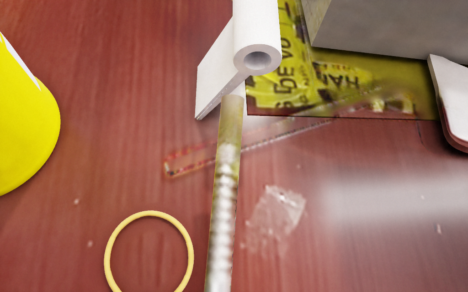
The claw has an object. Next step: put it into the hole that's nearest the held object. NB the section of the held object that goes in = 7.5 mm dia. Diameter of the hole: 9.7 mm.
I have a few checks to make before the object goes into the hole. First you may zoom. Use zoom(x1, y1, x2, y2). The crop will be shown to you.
zoom(140, 20, 340, 220)
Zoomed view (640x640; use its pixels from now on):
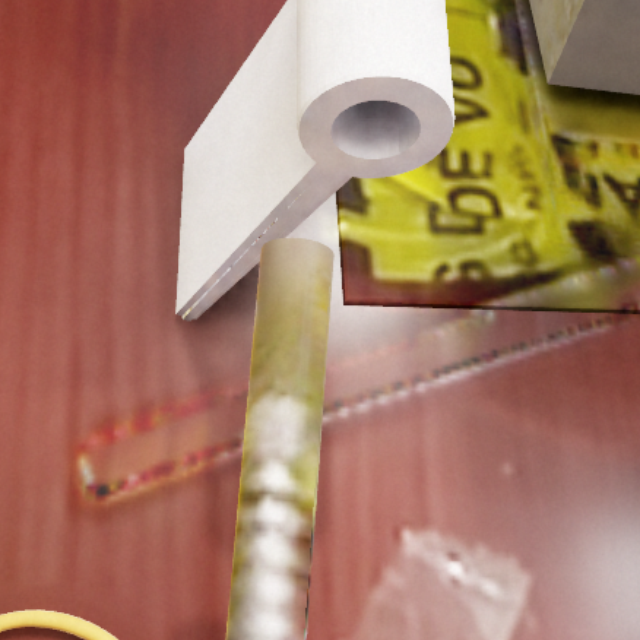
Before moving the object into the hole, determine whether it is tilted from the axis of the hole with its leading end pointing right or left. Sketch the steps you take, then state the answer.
Leading end at [297, 252]
30 mm back along its center line: [275, 553]
If it were straight, that would be at [298, 544]
The difference has a component of 26.6 px left
At about 11.05 px/mm, that's 26.6 / 11.05 = 2.4 mm
Its rear end leans asin(2.4 / 30) = 5° that way, so its leading end points right
=> Right
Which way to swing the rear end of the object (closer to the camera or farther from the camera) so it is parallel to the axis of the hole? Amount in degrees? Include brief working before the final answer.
If it were straight, the object would be seen about 58° from end-on
It's seen about 67° from end-on
Its rear end leans 67 - 58 = 9° farther from the camera, so its leading end points closer to the camera
=> Closer, 9°
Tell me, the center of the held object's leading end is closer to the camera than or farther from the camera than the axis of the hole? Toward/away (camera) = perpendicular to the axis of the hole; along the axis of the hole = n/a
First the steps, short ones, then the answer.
Leading end at [297, 252], hole at [375, 130]
Gap along the axis ≈ 15.8 mm
Pushed straight in, it lands at [297, 126]
Its miss has a component of 7.6 px closer to the camera
Scale that way ≈ 6.14 px/mm
Offset = 7.6 / 6.14 = 1.2 mm
=> Closer
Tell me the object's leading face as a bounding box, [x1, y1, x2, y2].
[261, 237, 334, 267]
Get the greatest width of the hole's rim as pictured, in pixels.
91 px
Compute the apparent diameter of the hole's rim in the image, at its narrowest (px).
59 px
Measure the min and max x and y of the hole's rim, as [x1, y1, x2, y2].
[330, 100, 421, 159]
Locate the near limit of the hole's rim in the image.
[376, 99]
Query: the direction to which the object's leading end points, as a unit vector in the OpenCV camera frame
[0.07, -0.97, 0.25]
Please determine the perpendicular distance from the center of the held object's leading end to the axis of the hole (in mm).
8.5 mm
